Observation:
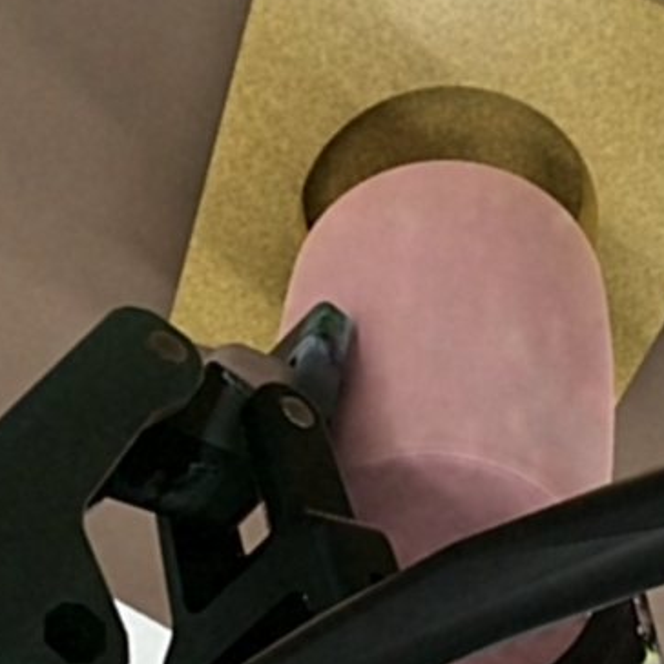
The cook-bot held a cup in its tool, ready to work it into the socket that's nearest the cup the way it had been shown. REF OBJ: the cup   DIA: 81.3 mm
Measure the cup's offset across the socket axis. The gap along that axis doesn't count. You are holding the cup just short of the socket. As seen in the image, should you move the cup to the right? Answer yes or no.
Yes

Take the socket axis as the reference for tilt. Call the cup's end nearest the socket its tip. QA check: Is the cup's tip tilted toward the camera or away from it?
The tip is tilted 6° away from the camera.

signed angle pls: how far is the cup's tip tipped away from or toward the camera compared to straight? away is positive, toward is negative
+6°

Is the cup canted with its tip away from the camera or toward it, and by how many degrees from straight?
Tip away from the camera, 6°

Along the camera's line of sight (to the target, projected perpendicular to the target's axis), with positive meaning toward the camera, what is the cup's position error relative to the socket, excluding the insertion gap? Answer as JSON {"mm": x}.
{"mm": -10.3}

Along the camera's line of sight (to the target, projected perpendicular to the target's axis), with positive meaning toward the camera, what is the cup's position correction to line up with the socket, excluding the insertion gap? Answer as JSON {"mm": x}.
{"mm": 10.3}

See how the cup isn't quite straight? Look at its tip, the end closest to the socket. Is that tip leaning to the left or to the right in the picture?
Right

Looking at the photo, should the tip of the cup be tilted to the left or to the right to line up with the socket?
To the left.

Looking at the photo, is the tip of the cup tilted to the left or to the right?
To the right.
